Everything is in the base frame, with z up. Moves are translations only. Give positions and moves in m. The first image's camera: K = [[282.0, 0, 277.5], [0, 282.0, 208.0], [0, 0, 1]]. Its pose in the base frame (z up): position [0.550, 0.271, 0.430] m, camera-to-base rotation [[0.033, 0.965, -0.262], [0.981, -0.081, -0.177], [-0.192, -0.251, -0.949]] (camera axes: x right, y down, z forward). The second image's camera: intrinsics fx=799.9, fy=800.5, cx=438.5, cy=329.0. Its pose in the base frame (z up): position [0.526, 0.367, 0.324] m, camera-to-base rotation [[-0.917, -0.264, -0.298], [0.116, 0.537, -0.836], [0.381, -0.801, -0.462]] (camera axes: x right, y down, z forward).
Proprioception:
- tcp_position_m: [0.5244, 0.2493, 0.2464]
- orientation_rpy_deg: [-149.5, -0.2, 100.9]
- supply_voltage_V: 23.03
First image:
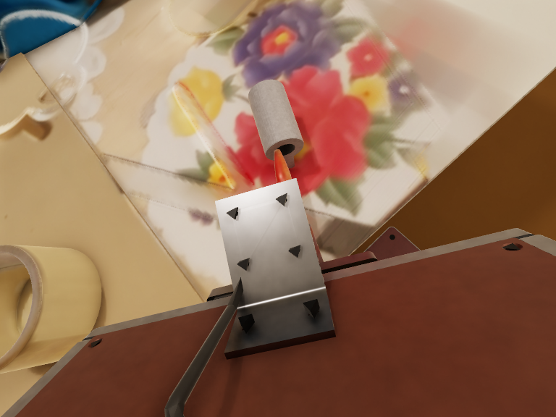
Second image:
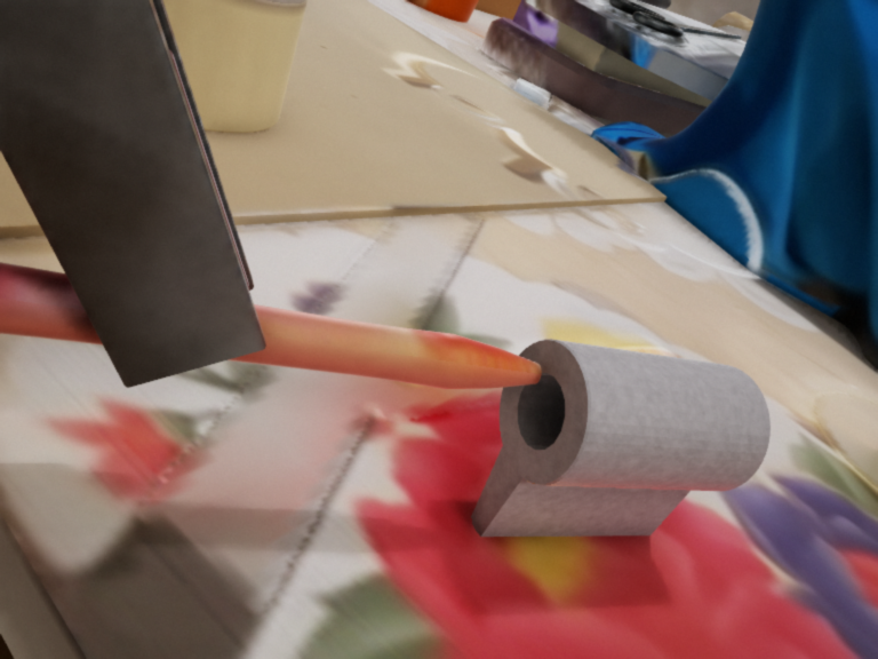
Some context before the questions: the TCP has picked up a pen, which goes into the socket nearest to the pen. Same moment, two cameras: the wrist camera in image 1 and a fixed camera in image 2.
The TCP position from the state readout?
[0.5244, 0.2493, 0.2464]
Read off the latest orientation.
[-149.5, -0.2, 100.9]
